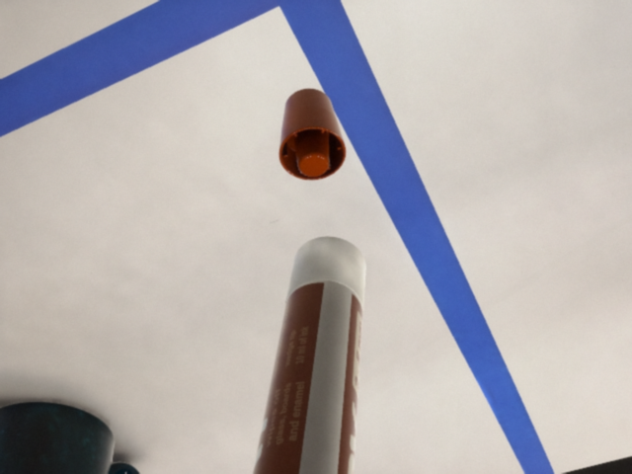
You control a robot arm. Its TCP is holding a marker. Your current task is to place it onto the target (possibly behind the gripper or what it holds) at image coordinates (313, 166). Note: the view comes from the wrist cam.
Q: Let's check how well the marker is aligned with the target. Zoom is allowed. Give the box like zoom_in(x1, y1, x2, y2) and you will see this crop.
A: zoom_in(150, 100, 450, 400)
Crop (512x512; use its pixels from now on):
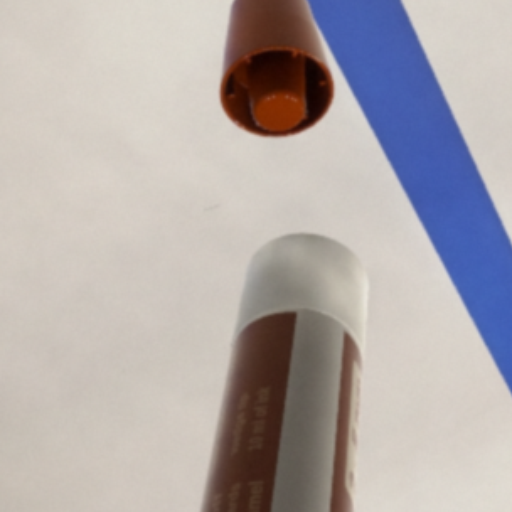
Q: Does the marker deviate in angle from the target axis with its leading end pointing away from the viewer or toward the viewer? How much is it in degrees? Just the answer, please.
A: away, 9°
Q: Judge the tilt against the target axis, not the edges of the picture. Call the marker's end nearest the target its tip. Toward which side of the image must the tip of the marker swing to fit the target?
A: Left
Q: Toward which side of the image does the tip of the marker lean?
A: Right
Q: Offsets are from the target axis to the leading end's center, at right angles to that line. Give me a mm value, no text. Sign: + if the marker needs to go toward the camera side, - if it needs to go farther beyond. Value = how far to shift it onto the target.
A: 2
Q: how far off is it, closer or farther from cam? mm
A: farther, 2 mm
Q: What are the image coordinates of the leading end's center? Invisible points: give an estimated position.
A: [306, 282]
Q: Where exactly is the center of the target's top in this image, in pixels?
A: [278, 113]
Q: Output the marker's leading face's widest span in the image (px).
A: 123 px
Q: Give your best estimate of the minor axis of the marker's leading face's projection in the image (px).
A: 96 px
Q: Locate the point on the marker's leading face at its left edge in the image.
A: [245, 282]
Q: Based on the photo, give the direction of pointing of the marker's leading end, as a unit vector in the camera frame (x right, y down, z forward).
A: [0.09, -0.58, 0.81]
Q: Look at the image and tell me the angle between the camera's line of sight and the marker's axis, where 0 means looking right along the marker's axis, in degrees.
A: 38°
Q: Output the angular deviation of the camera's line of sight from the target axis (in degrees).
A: 39°
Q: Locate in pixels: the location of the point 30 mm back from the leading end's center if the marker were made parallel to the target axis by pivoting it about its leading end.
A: [323, 457]
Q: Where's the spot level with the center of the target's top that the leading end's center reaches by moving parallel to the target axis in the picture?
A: [290, 123]
